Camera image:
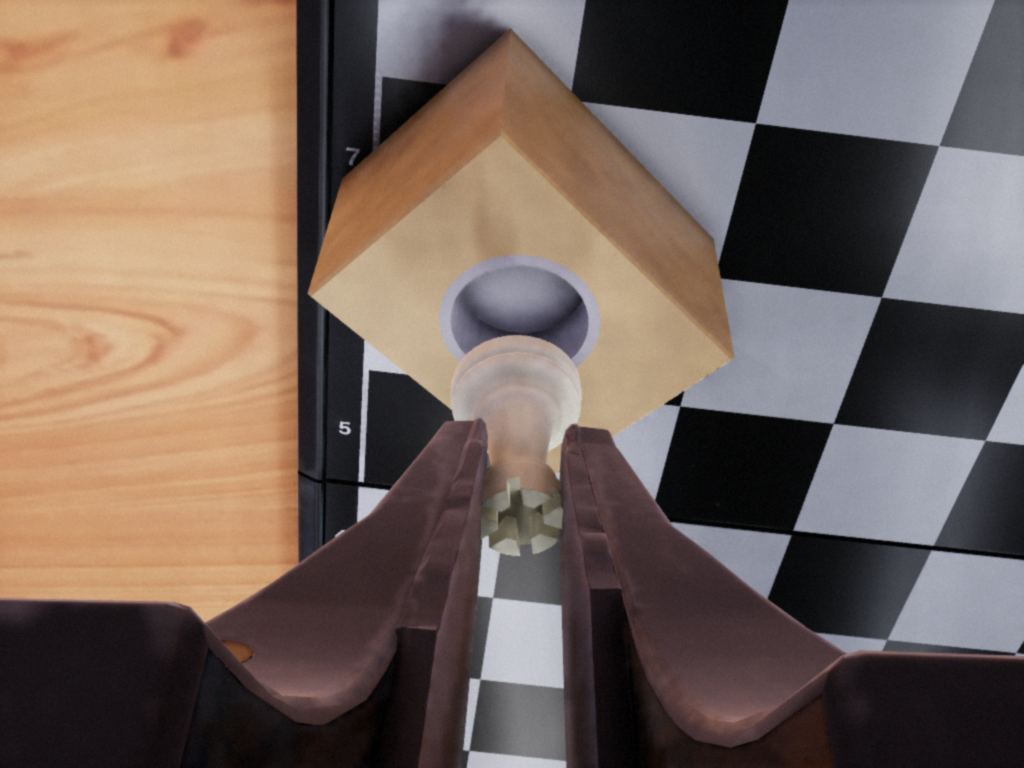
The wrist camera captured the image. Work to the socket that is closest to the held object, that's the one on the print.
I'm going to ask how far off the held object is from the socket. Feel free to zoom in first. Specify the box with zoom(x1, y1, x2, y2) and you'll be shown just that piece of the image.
zoom(130, 178, 720, 768)
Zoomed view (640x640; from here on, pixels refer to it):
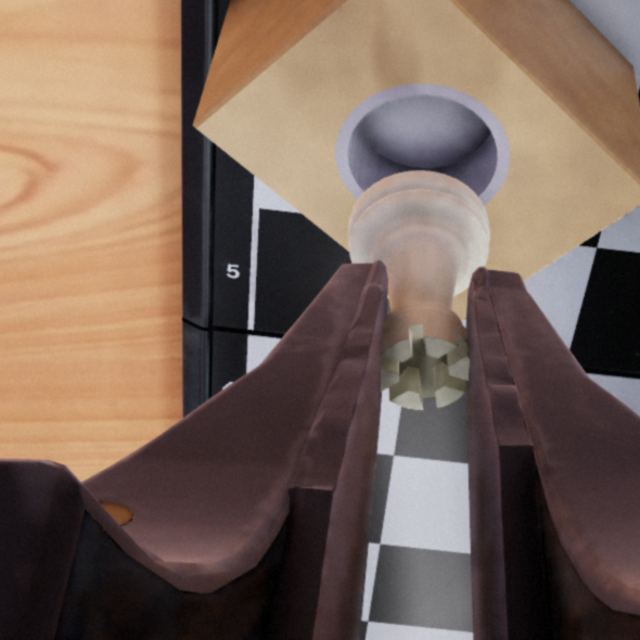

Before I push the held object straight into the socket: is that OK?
Not yet. Swing the held object's back end 3° left and 3° away from the camera, pivoting on its leading end. Shift the held object 5 mm away from the camera. Then push it straight in.
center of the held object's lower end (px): (418, 226)
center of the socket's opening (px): (422, 157)
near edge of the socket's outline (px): (426, 94)
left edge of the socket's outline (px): (347, 153)
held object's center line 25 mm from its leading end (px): (422, 360)
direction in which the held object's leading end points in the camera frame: [-0.02, -0.60, 0.80]
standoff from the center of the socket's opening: 21 mm
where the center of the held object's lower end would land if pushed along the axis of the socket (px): (424, 130)
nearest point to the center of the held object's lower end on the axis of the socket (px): (416, 254)
